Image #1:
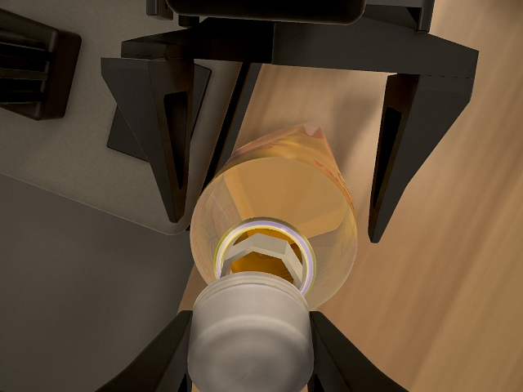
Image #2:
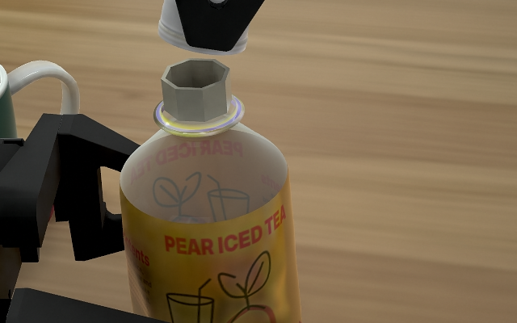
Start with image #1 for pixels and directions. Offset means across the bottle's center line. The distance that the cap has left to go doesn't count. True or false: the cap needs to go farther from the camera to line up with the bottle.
False
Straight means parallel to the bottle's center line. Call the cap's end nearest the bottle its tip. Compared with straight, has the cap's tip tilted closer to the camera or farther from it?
Closer to the camera.
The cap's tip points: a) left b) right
a
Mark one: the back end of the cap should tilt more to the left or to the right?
left
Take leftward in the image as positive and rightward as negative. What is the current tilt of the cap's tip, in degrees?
11°
